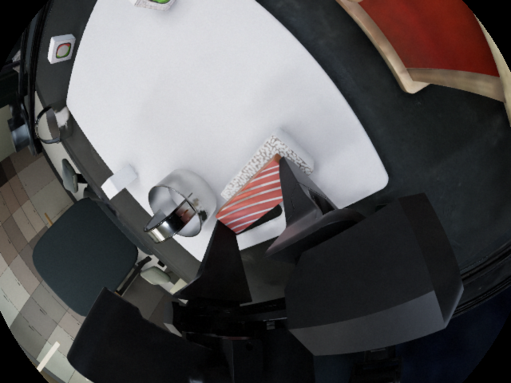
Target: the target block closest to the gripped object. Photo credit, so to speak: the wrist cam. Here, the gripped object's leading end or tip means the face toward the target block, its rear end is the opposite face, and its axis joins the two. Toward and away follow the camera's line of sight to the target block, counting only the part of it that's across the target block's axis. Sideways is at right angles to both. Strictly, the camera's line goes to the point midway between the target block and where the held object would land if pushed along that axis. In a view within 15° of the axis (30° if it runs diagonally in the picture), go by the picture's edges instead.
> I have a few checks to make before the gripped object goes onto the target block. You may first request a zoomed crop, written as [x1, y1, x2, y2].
[160, 90, 350, 280]
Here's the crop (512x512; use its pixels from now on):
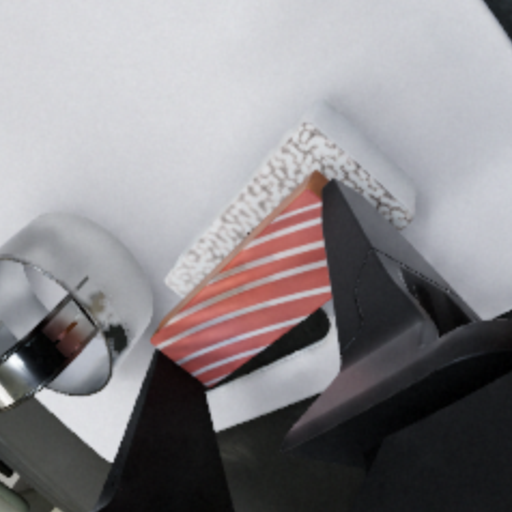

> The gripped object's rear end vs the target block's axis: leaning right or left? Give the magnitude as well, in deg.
Right, 2°

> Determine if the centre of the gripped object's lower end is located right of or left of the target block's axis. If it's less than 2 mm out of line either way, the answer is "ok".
ok

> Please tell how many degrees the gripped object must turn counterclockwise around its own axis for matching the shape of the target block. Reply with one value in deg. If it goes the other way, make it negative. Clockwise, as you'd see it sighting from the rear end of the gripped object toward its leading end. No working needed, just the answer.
2

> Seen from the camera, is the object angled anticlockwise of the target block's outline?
No

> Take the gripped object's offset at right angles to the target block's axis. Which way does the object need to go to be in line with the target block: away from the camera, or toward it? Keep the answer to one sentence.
It needs to go toward the camera.

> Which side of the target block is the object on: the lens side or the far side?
the far side

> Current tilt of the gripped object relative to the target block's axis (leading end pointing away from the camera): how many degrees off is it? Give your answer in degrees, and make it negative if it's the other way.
-1

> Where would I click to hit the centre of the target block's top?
(275, 253)

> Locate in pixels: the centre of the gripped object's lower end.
(260, 282)

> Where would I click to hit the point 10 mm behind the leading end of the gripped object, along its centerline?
(251, 304)

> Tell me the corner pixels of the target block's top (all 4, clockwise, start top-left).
(305, 115), (419, 218), (253, 355), (160, 282)

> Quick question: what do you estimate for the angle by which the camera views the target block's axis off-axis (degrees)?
35°

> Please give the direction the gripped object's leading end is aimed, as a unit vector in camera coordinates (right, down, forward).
[0.26, -0.57, 0.78]

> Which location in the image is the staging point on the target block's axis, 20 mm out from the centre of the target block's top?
(254, 296)

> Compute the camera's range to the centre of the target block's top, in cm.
14.3 cm

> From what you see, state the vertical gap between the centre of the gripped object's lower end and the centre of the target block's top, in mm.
3 mm

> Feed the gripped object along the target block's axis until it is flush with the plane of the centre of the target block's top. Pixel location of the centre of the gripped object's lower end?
(263, 277)
